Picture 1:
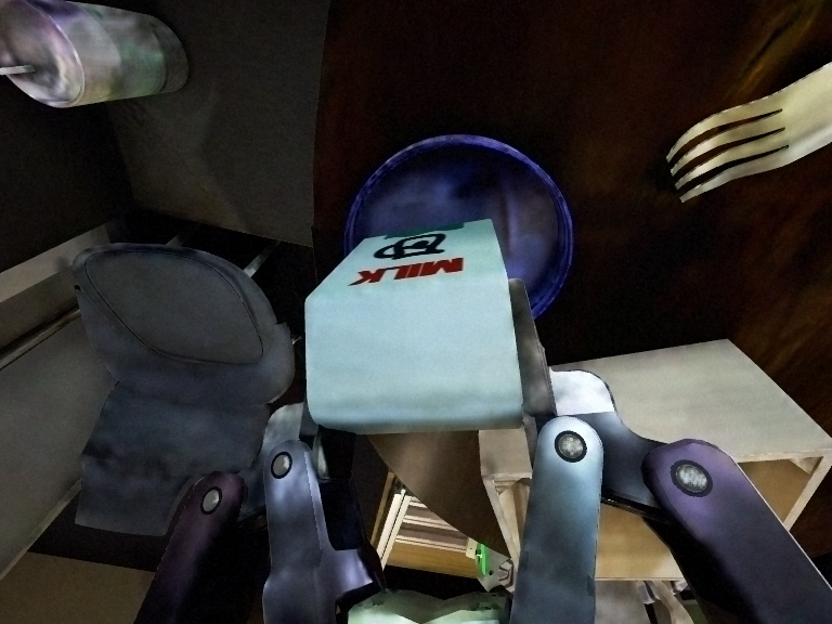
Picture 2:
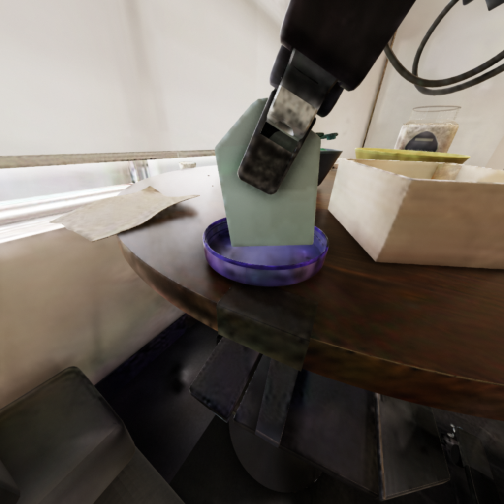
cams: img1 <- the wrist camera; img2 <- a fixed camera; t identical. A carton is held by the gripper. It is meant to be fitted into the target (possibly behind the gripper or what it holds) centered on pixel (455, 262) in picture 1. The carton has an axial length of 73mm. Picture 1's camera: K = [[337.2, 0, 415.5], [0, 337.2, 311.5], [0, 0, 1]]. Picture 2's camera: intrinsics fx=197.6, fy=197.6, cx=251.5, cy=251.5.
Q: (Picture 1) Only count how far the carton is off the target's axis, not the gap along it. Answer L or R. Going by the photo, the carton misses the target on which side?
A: L

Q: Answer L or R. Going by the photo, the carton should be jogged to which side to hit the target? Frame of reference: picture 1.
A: R

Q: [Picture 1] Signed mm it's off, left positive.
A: 7.5 mm

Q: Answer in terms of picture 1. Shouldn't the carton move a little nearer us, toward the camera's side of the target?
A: Yes

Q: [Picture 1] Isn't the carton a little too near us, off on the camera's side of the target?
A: No

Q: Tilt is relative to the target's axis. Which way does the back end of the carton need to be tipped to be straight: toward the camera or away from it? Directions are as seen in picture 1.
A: The back end needs to be tipped away from the camera.

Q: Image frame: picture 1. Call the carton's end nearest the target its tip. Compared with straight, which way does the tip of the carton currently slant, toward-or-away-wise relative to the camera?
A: Away from the camera

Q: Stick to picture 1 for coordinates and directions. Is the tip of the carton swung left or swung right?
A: It's swung right.

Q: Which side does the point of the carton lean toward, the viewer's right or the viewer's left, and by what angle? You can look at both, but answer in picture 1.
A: The viewer's right, 2°
